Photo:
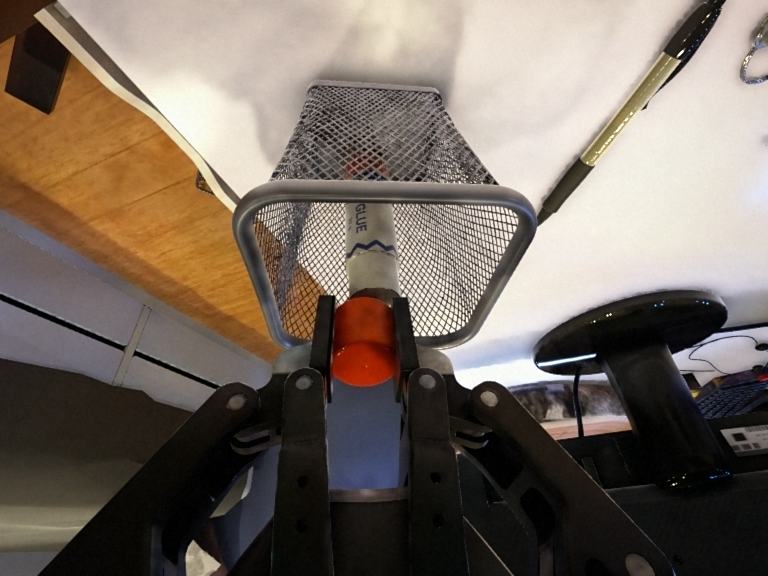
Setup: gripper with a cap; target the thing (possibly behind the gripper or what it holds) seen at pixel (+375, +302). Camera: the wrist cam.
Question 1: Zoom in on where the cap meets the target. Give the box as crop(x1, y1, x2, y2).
crop(280, 260, 450, 430)
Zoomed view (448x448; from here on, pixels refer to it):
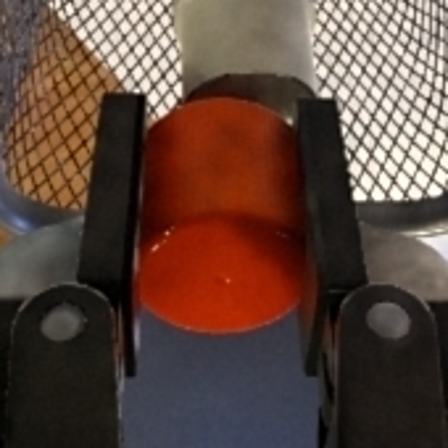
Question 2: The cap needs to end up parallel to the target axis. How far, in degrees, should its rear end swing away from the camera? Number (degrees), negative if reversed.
+15
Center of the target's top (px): [250, 111]
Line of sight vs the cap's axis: 44°
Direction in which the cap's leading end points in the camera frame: [-0.06, -0.62, 0.78]
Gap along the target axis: 9.6 mm
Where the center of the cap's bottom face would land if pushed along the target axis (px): [218, 112]
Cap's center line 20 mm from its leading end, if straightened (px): [224, 274]
